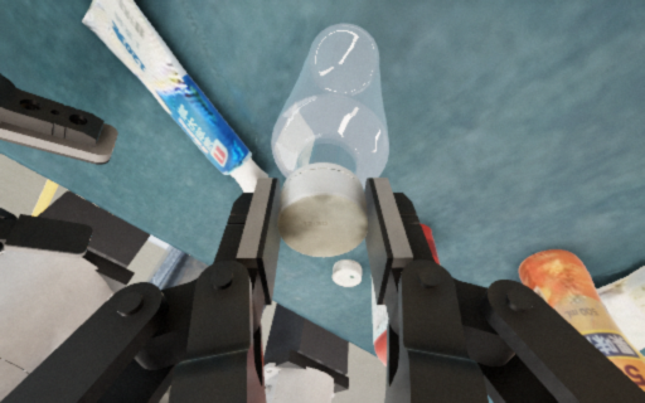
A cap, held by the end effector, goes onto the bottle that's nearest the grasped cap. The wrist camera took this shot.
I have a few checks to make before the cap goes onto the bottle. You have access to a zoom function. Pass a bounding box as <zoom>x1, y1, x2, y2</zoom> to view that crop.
<zoom>250, 130, 380, 260</zoom>
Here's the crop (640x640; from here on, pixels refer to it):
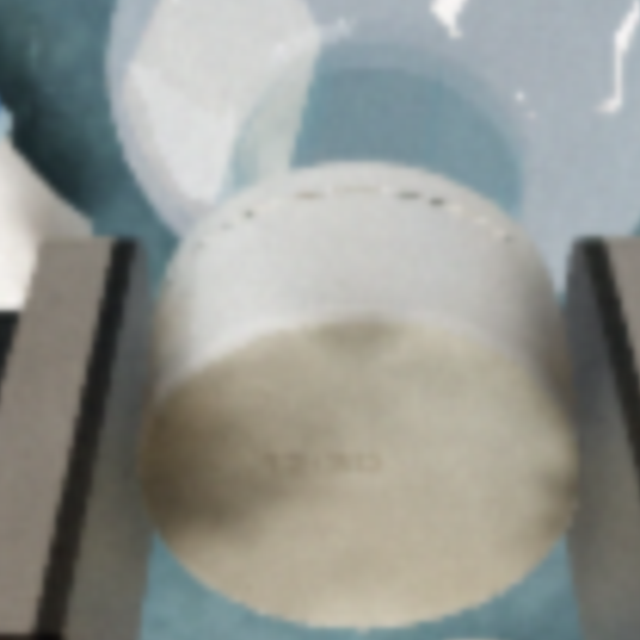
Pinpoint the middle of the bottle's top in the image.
[361, 284]
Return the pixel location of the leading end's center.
[357, 329]
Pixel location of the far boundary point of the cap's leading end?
[333, 470]
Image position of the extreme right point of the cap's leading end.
[554, 348]
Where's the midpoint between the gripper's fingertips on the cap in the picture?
[359, 392]
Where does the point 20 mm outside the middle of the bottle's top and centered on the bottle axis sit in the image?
[332, 457]
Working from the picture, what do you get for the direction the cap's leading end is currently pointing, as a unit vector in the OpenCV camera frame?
[-0.01, -0.66, 0.75]
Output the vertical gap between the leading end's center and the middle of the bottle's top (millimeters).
5.9 mm
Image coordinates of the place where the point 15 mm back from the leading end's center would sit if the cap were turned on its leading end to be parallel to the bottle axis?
[334, 464]
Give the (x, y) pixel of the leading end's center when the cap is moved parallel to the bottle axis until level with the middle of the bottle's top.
[365, 282]
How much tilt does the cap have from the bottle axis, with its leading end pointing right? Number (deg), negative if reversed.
-7
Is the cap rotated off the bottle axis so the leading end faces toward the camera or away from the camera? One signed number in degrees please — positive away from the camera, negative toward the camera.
0
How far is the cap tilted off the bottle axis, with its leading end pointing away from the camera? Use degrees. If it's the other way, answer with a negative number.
0
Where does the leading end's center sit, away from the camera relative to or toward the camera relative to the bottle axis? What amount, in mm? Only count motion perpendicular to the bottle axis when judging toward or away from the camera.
toward, 0.2 mm
